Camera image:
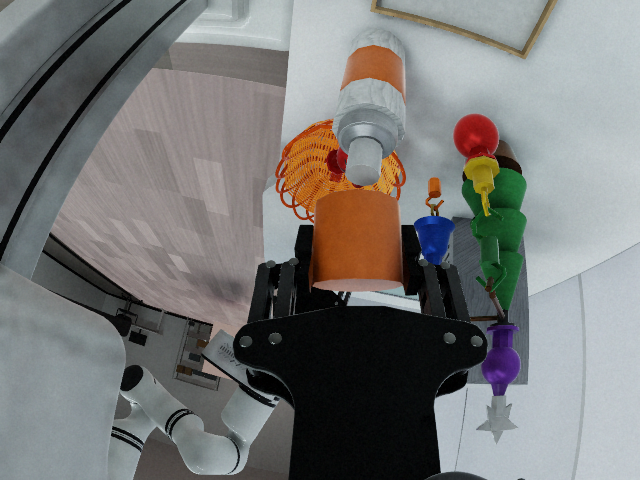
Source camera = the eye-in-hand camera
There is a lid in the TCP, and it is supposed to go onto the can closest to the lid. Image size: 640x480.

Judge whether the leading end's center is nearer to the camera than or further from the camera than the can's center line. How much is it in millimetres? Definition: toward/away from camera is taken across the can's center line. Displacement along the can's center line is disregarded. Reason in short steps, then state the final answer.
Leading end at (357,207), can at (362,175)
Gap along the axis ≈ 17.4 mm
Pushed straight on, it lands at (360,179)
Its miss has a component of 4.0 px further from the camera
Scale that way ≈ 1.14 px/mm
Offset = 4.0 / 1.14 = 3.5 mm
=> 3.5 mm further
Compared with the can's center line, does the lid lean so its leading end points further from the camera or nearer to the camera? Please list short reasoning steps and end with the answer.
If it were straight, the lid would be seen about 58° from end-on
It's seen about 68° from end-on
Its tail end leans 68 - 58 = 10° further from the camera, so its leading end points nearer to the camera
=> nearer
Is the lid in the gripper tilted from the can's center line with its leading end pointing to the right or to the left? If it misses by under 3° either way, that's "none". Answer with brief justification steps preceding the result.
Leading end at (357,207)
30 mm back along its center line: (357,265)
If it were straight, that would be at (349,261)
The difference has a component of 9.3 px to the right
At about 2.13 px/mm, that's 9.3 / 2.13 = 4.4 mm
Its tail end leans asin(4.4 / 30) = 8° that way, so its leading end points to the left
=> left
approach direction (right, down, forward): [0.18, -0.89, 0.42]
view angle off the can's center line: 52°
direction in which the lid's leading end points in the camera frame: [0.02, -0.96, 0.28]
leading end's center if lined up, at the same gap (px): (358,203)
